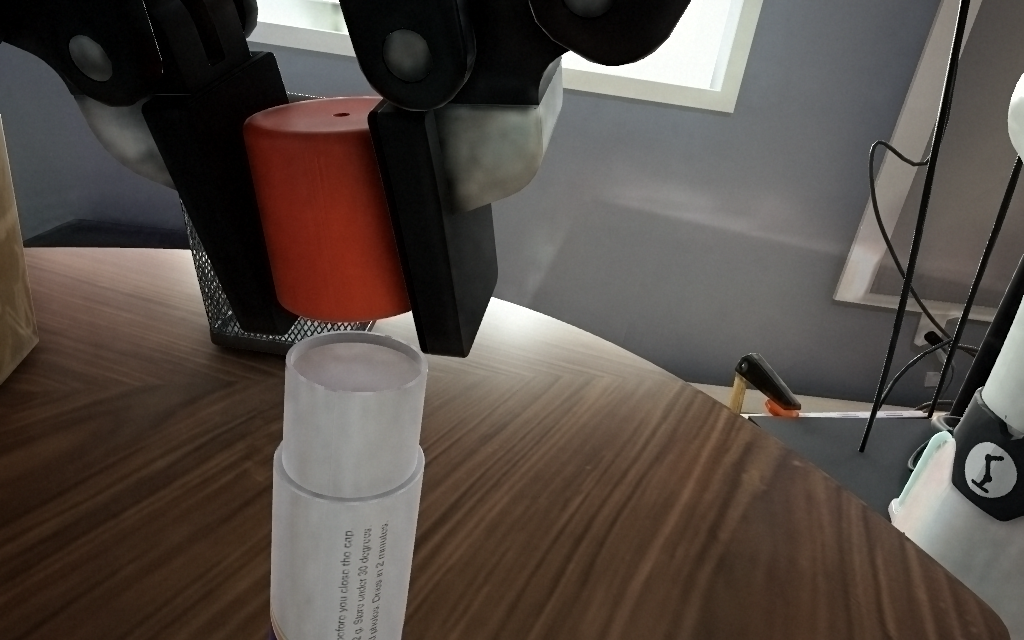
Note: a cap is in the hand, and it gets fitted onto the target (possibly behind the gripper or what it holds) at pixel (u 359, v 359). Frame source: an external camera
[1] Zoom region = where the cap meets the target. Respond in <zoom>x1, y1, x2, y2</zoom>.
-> <zoom>90, 0, 590, 500</zoom>
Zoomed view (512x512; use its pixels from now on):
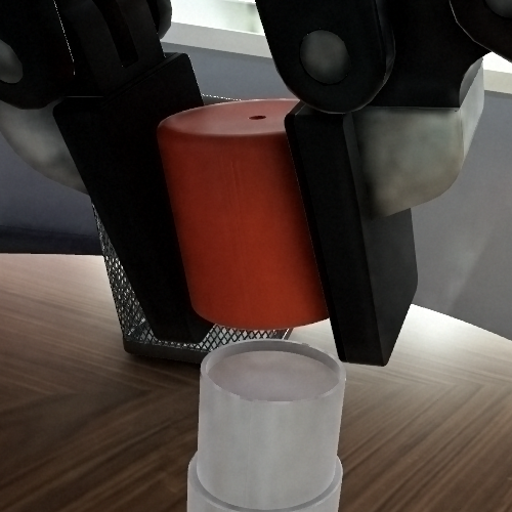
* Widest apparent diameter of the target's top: 146 px
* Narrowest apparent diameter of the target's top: 65 px
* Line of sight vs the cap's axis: 65°
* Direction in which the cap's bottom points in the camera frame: [0.02, 0.87, 0.49]
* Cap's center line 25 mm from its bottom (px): (258, 123)
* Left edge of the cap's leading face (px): (192, 296)
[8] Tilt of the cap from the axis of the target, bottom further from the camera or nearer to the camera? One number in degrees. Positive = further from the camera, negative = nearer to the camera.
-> 5
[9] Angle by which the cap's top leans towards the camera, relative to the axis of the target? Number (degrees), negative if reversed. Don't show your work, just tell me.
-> 5
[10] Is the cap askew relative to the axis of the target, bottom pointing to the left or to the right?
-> Right
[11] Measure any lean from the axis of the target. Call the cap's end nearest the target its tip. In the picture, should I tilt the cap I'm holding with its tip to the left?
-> Yes
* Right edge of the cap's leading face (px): (368, 281)
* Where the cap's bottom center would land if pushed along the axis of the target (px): (275, 369)
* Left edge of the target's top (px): (200, 363)
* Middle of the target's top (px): (275, 368)
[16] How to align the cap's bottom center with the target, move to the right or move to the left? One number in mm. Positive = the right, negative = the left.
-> -0.1
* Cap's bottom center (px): (281, 288)
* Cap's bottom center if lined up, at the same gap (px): (281, 288)
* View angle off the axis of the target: 63°
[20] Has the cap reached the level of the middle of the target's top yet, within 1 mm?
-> No
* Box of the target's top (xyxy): [200, 338, 345, 403]
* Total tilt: 12°
